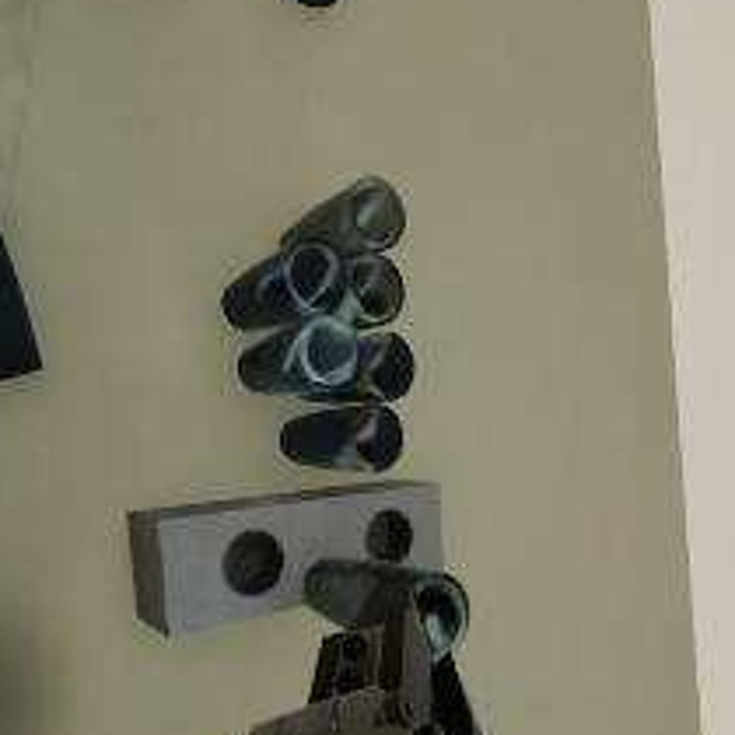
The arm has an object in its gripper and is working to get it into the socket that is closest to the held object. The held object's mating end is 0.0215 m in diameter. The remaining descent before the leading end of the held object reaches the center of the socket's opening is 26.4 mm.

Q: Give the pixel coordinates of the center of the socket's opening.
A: (254, 563)
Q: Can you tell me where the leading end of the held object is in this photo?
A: (328, 585)
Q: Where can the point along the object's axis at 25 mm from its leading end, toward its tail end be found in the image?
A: (373, 600)
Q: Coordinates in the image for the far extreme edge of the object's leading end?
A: (351, 592)
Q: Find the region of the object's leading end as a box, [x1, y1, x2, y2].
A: [302, 556, 353, 615]
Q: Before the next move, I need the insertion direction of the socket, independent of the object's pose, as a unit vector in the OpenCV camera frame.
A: [-0.57, -0.06, 0.82]
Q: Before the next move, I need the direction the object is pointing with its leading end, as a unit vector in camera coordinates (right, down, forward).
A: [-0.56, -0.06, 0.83]
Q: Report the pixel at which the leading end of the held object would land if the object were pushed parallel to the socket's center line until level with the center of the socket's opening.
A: (288, 573)
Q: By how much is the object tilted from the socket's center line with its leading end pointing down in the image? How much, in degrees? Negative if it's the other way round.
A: 0
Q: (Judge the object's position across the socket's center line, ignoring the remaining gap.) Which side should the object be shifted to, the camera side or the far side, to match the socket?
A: The camera side, 13.8 mm.
